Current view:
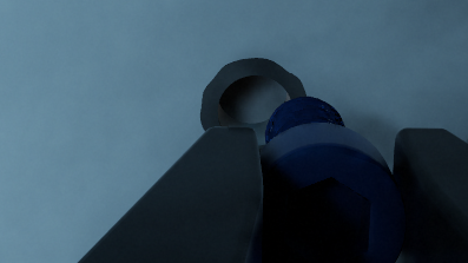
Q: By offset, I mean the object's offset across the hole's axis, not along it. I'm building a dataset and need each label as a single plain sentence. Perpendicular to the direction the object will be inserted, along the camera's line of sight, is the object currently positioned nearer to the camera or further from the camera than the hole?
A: It is positioned nearer to the camera.
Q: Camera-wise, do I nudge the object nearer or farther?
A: farther
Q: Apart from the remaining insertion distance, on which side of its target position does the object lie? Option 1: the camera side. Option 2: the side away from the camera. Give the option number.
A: 1
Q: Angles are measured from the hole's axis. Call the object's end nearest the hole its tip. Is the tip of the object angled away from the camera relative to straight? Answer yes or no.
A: yes
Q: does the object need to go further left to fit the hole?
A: yes
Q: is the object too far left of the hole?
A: no
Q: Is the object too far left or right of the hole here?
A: right
